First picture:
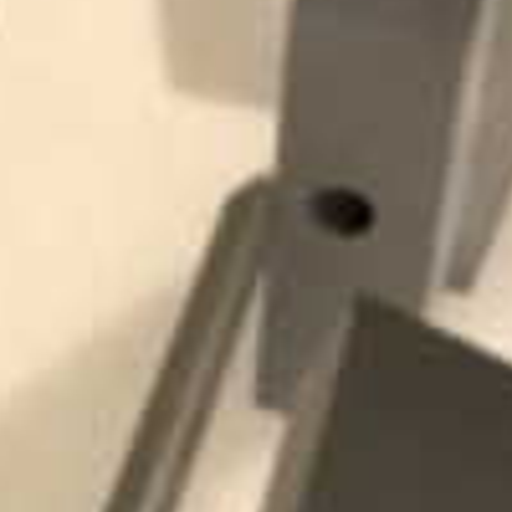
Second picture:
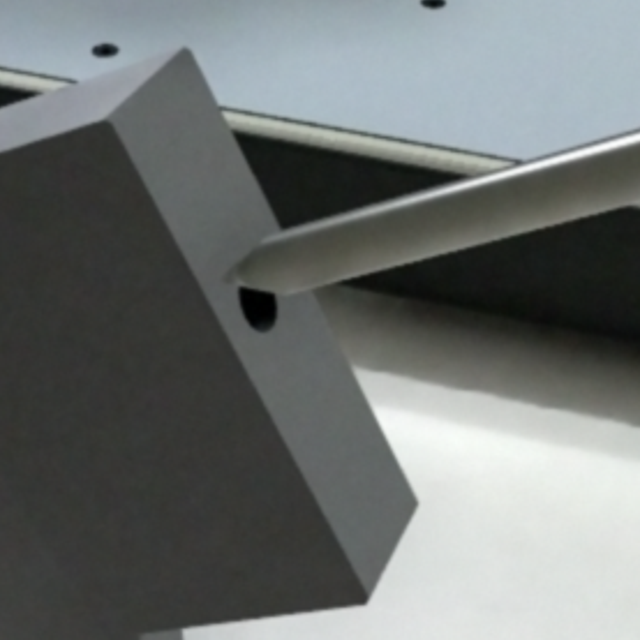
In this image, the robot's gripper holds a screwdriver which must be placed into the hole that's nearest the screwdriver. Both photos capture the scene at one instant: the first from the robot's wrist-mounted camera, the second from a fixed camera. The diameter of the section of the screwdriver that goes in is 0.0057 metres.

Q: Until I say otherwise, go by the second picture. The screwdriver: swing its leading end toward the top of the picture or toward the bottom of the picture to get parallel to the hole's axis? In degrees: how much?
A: up, 1°
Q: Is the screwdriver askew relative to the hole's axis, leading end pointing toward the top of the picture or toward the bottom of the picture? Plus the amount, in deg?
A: down, 1°
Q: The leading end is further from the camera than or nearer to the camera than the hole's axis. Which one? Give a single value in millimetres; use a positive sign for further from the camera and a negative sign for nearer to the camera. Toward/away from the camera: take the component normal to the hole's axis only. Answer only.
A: -8.9
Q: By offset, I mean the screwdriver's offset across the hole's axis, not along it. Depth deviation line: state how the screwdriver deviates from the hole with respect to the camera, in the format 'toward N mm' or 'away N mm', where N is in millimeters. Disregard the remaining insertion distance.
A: toward 8.9 mm
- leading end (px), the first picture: (270, 165)
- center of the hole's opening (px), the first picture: (342, 211)
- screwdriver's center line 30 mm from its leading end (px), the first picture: (184, 389)
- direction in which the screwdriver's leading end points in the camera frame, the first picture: [0.32, -0.62, 0.72]
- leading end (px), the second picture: (216, 281)
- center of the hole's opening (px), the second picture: (258, 301)
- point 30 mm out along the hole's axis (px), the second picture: (534, 235)
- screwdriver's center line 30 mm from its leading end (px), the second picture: (504, 203)
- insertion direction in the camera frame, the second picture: [-0.89, 0.15, 0.44]
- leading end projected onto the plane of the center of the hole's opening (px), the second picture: (199, 285)
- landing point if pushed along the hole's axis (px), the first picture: (275, 151)
